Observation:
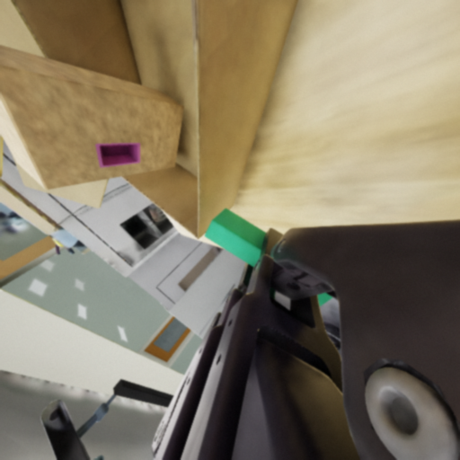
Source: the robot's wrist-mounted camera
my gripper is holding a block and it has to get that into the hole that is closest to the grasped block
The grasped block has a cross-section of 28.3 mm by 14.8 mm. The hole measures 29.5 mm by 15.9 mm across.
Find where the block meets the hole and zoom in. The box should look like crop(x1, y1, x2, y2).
crop(30, 50, 300, 320)
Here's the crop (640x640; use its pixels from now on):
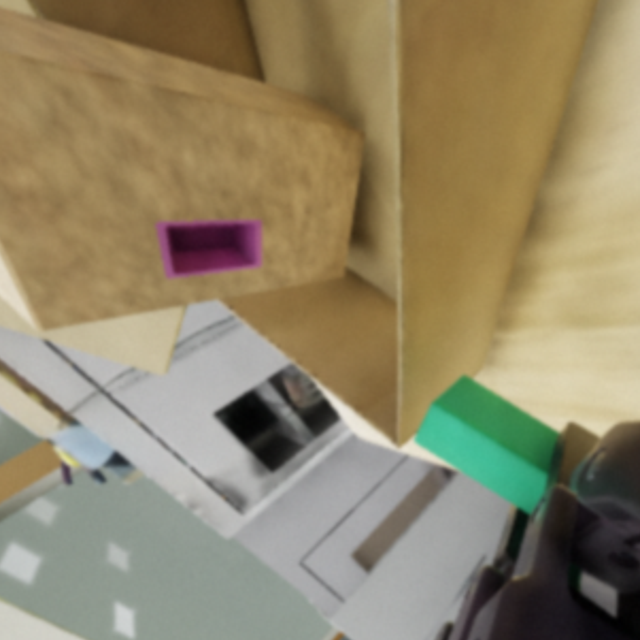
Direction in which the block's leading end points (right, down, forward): [-0.85, -0.53, 0.03]
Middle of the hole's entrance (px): [216, 247]
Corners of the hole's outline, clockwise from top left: [165, 225], [255, 223], [256, 264], [173, 274]
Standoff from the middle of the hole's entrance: 99.4 mm

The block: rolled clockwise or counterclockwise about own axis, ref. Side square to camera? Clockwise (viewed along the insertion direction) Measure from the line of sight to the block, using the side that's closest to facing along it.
Counterclockwise
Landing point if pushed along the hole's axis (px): [224, 238]

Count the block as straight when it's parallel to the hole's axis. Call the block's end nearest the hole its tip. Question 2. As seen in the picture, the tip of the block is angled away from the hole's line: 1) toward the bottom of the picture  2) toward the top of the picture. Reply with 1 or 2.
1

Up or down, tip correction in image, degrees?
Up 6°

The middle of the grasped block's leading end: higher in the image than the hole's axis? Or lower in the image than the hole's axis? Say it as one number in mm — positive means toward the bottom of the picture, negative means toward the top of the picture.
-4.2

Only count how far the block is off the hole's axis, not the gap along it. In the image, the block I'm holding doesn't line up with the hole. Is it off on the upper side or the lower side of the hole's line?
upper
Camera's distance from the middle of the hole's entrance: 16.8 cm
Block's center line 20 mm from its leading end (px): [494, 438]
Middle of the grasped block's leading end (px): [439, 404]

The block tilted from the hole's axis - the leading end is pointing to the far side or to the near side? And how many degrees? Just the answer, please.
7° to the near side

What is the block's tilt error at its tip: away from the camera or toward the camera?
The tip is off by 7° toward the camera.
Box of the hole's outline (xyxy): [165, 223, 256, 274]

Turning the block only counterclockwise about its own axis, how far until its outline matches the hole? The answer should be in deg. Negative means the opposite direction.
11

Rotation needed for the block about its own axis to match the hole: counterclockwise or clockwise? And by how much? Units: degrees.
11° counterclockwise
